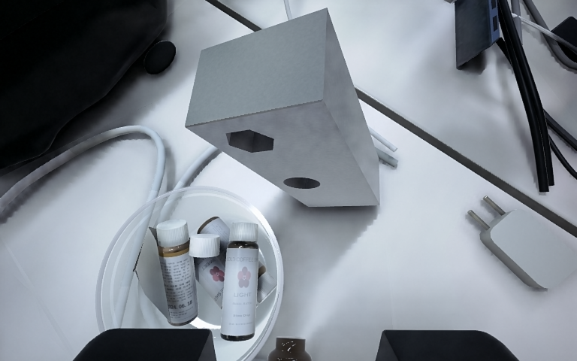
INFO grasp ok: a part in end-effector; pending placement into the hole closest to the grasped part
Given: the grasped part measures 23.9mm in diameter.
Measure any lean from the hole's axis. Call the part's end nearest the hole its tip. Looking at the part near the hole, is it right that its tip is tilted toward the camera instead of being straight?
No
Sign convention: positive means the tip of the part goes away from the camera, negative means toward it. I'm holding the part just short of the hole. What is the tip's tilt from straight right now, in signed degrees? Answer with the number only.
5
